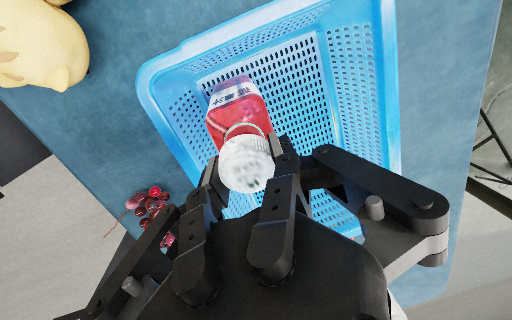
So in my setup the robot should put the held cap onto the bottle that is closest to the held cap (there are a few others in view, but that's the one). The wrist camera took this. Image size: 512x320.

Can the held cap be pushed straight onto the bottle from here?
No. Swing the held cap's rear end 3° to the right and 9° nearer to the camera, pivoting on its leading end. Move the held cap 2 mm further from the camera. Then guide it straight on.
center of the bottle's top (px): (246, 152)
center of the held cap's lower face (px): (247, 158)
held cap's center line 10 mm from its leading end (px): (248, 166)
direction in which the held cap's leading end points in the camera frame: [-0.09, -0.61, 0.79]
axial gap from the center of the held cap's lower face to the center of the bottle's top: 13 mm
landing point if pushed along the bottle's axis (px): (245, 150)
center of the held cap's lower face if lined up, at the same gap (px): (247, 160)
